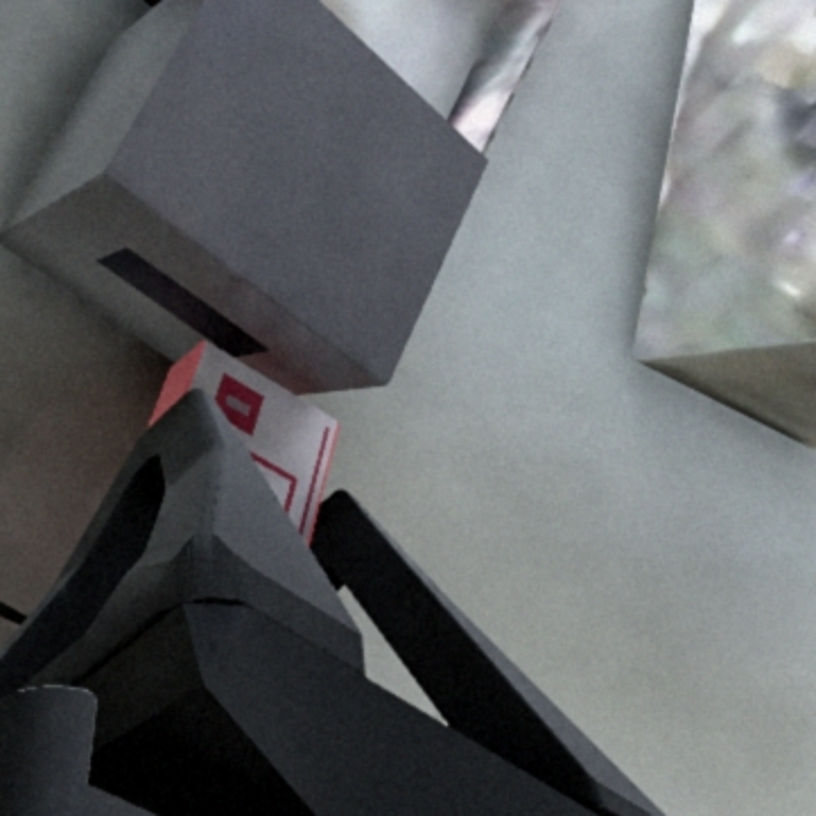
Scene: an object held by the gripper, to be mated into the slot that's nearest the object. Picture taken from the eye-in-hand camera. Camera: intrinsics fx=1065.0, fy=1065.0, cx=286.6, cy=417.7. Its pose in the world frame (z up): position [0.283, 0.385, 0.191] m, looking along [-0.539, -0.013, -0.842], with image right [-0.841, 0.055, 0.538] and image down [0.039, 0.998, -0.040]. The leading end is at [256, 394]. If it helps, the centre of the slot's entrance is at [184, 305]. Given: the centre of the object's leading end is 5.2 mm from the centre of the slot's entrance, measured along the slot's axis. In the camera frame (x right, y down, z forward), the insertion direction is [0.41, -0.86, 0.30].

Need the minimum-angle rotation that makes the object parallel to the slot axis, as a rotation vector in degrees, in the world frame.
[-15, 10, 1]
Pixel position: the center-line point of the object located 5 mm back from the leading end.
[249, 416]
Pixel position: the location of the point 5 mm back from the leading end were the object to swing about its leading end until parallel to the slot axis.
[244, 418]
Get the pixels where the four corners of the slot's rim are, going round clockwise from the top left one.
[95, 260], [127, 246], [271, 350], [233, 357]
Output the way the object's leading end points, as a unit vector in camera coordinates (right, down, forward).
[0.23, -0.80, 0.55]
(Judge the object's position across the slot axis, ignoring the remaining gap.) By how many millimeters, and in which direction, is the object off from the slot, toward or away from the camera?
9.7 mm away from the camera
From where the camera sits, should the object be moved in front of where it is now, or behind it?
in front
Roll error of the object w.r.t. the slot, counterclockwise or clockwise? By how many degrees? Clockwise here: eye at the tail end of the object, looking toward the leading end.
Counterclockwise, 7°
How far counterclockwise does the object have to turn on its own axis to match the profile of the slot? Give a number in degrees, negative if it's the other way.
-7
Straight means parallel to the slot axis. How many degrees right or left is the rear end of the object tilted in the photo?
6° right.
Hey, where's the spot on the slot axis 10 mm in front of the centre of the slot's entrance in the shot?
[158, 355]
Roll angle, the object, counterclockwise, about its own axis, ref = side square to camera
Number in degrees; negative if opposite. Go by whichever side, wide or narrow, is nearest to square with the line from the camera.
-23
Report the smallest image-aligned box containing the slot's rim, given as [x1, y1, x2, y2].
[95, 246, 271, 357]
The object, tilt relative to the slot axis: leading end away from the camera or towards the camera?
Away
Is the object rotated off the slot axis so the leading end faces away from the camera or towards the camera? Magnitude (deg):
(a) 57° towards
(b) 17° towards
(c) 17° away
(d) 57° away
c
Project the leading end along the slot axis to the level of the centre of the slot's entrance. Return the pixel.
[268, 370]
